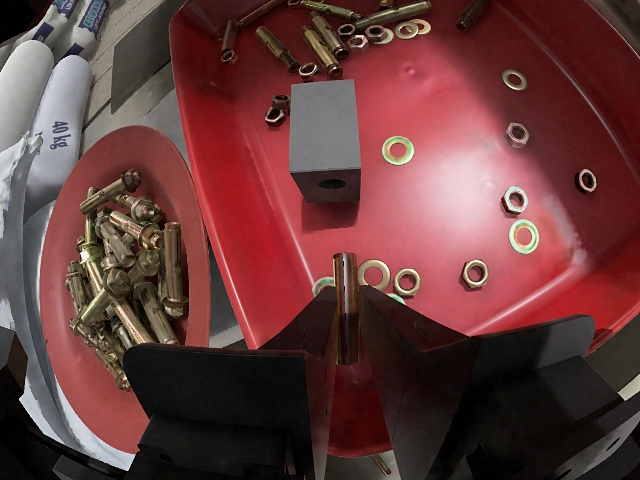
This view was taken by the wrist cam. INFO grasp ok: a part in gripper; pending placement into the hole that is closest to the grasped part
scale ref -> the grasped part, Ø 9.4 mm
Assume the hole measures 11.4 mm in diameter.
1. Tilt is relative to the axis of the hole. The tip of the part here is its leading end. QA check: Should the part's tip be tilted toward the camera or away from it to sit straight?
The tip should be tilted 7° toward the camera.
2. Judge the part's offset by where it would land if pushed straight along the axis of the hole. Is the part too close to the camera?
No.
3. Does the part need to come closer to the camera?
Yes.
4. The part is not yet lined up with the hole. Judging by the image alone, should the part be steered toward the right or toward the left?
Toward the left
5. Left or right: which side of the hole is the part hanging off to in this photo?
right
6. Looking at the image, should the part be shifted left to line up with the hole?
Yes
